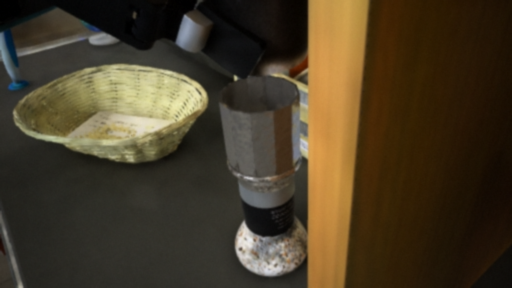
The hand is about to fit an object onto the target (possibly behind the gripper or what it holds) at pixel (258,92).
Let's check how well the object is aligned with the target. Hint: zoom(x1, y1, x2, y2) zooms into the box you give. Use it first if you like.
zoom(170, 0, 370, 200)
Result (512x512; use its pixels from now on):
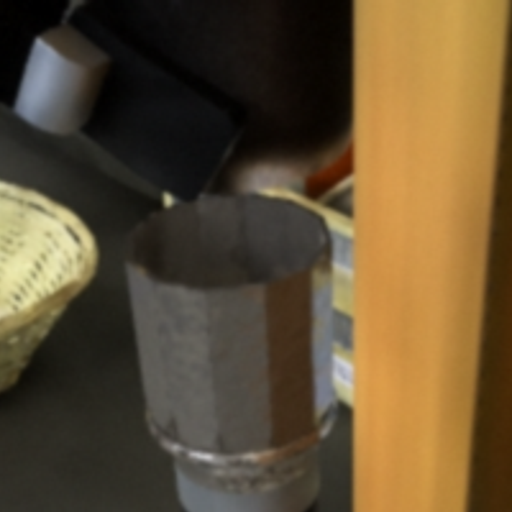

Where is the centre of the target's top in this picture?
(226, 237)

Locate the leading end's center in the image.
(238, 145)

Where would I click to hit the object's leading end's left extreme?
(126, 157)

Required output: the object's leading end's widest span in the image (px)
226 px

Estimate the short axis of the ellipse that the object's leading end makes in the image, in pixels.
91 px

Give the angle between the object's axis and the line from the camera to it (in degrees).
67 degrees

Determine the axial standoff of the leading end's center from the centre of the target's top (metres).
0.023 m

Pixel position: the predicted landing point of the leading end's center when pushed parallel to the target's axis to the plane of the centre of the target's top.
(244, 237)

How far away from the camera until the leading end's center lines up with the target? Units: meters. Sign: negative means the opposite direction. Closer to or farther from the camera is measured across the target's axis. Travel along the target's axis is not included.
0.001

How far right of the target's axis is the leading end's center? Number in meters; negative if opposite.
0.004

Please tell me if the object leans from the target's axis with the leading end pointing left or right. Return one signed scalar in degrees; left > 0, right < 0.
-1

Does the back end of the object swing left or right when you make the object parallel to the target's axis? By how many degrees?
Right, 1 degree

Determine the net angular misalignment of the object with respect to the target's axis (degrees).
2 degrees
